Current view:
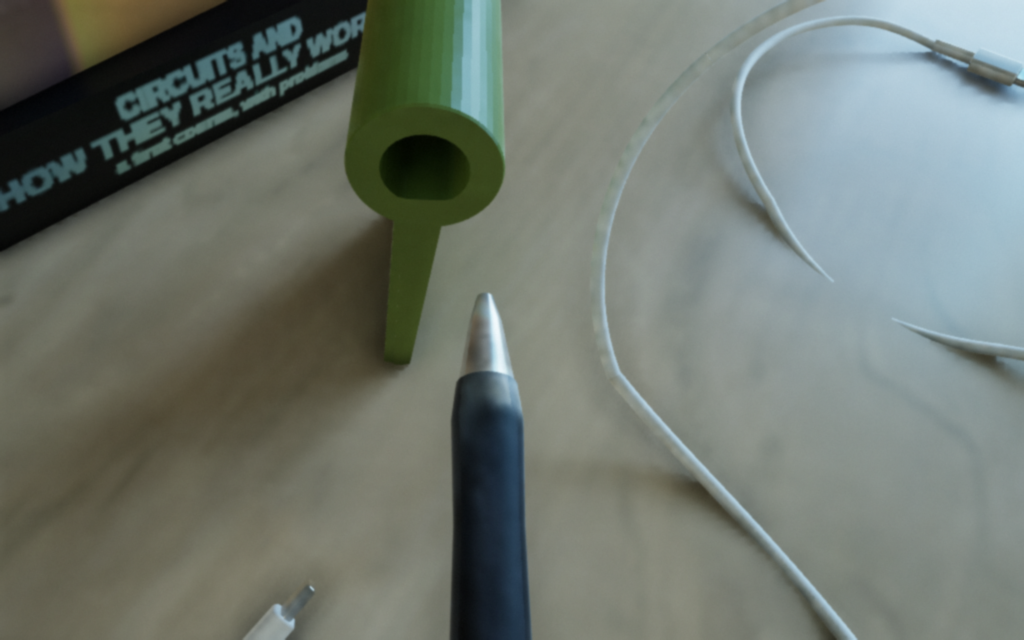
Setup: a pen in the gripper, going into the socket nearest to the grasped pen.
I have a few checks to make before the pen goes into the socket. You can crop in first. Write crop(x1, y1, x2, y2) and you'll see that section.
crop(230, 30, 830, 630)
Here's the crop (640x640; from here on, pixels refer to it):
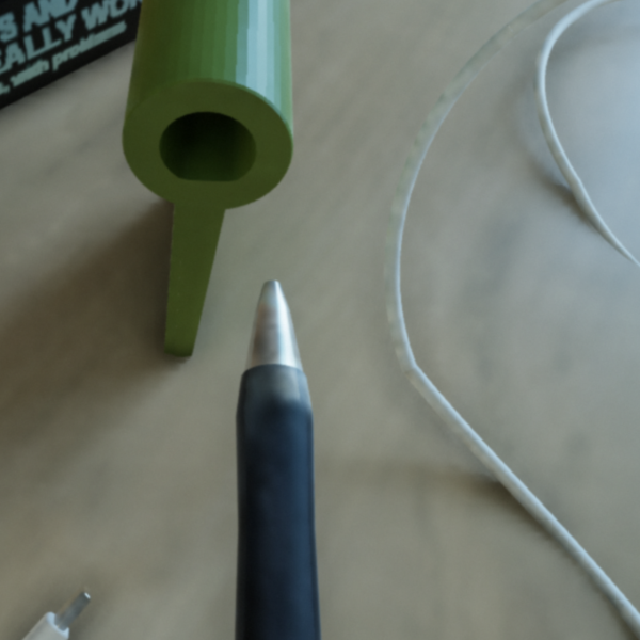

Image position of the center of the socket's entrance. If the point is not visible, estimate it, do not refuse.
[208, 150]

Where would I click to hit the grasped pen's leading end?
[272, 285]

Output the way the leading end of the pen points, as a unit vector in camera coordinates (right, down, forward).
[-0.01, -0.85, 0.53]

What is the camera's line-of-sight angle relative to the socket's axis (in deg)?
41 degrees

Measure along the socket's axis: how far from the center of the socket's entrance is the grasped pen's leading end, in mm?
23.7 mm

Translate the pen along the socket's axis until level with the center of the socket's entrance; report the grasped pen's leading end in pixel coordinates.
[271, 176]

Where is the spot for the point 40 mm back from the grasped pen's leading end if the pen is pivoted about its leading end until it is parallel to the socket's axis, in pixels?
[273, 531]

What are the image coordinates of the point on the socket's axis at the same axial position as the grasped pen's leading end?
[201, 259]

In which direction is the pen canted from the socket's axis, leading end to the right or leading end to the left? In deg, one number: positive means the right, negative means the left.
0

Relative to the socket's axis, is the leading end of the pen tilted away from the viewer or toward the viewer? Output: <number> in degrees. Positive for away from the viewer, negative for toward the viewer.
-7

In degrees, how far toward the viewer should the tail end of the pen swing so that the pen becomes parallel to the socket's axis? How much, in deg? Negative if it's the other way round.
7

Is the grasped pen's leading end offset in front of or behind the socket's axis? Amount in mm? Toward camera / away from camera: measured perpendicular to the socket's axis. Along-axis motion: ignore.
behind, 5.2 mm

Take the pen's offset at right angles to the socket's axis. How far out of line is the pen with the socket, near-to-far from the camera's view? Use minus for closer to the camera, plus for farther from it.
+5.2 mm
